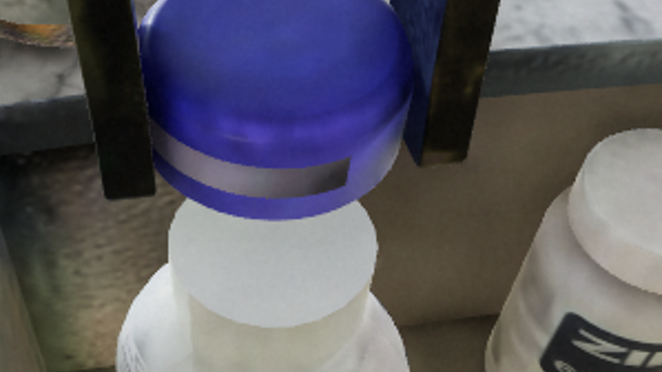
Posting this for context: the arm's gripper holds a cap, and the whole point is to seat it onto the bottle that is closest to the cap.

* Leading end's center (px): (272, 124)
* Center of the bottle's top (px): (272, 239)
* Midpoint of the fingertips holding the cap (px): (277, 151)
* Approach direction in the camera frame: [-0.03, 0.62, 0.78]
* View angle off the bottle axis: 39°
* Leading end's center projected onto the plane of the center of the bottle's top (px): (267, 223)

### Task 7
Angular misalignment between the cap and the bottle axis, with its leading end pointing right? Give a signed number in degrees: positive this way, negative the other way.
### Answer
0

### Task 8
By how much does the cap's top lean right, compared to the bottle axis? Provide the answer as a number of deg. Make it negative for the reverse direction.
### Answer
0

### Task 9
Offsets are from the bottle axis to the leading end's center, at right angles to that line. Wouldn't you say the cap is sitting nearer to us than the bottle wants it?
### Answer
No

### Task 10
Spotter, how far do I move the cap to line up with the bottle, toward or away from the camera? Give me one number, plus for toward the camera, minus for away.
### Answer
+4 mm

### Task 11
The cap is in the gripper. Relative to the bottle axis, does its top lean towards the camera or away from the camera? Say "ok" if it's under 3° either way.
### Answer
ok
